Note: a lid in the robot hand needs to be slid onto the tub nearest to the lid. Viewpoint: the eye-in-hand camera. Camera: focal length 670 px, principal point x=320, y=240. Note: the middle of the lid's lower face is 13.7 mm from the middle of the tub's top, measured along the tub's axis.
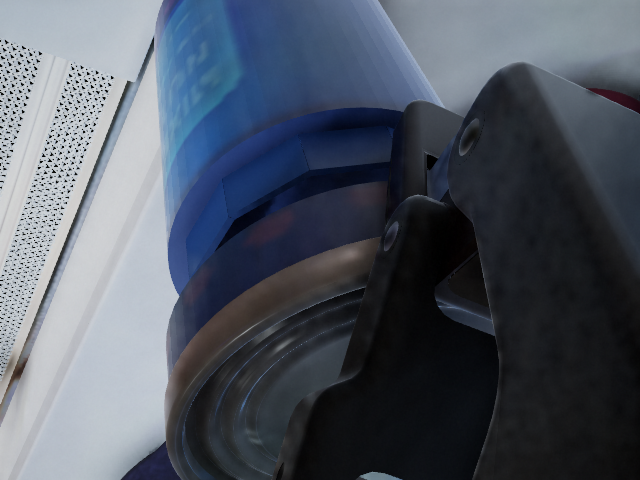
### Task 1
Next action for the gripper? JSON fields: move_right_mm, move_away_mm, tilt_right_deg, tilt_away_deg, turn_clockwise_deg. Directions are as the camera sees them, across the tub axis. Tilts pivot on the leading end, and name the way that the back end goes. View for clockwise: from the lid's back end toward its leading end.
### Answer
{"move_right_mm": 0.2, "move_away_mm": 3.1, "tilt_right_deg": 0, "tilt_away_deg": 0, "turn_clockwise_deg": 0}
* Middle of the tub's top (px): x=346, y=288
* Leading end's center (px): x=358, y=330
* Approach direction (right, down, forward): [-0.21, -0.68, 0.71]
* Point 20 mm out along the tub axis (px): x=371, y=364
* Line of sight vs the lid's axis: 53°
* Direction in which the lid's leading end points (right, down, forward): [-0.21, -0.67, 0.71]
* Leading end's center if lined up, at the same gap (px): x=362, y=338
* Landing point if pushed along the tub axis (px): x=342, y=279
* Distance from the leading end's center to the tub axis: 3.1 mm
